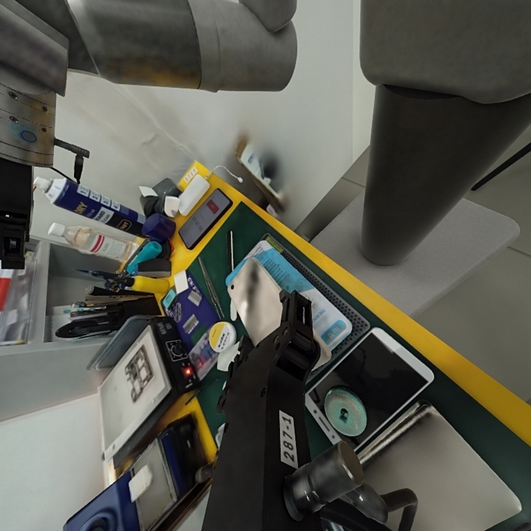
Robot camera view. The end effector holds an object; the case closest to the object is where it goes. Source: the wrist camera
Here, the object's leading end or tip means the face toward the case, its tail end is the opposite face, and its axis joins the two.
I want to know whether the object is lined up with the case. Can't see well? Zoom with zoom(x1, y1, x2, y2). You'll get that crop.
zoom(160, 130, 450, 420)
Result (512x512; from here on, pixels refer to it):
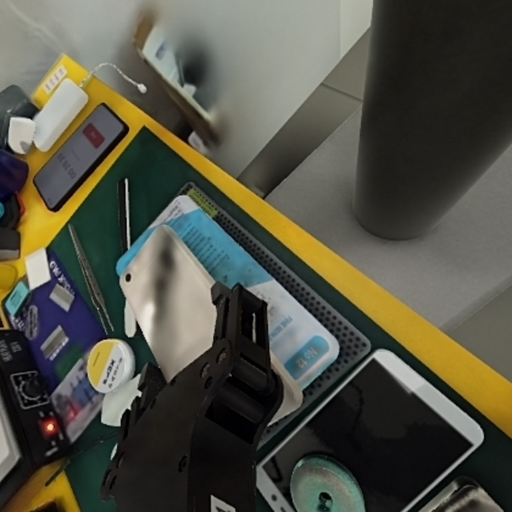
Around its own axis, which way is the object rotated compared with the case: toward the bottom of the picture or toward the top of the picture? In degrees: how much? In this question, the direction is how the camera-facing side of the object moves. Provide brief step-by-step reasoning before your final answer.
Across its leading end, its midline runs from (146, 252) to (263, 438)
Matched to the case, that would run from (146, 253) to (264, 437)
So it's rolled about 0°
Answer: 0°
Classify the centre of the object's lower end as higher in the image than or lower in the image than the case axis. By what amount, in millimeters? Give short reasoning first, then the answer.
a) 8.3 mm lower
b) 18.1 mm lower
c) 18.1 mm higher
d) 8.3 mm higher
Leading end at (190, 322), case at (204, 299)
Gap along the axis ≈ 42.2 mm
Pushed straight on, it lands at (213, 324)
Its miss has a component of 23.0 px toward the bottom of the picture
Scale that way ≈ 1.27 px/mm
Offset = 23.0 / 1.27 = 18.1 mm
Answer: b
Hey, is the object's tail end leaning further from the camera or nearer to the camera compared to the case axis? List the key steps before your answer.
Leading end at (190, 322)
10 mm back along its center line: (181, 322)
If it were straight, that would be at (184, 322)
The difference has a component of 3.3 px further from the camera
At about 1.39 px/mm, that's 3.3 / 1.39 = 2.4 mm
Its tail end leans asin(2.4 / 10) = 14° that way, so its leading end points nearer to the camera
Answer: further
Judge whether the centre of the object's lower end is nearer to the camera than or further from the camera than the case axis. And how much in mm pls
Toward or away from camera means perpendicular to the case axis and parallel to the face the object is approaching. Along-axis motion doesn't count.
10.7 mm nearer
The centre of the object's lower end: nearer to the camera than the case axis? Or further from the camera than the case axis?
nearer
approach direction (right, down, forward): [0.44, 0.27, 0.86]
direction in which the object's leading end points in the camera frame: [0.64, 0.25, 0.72]
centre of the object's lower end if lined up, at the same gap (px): (180, 294)
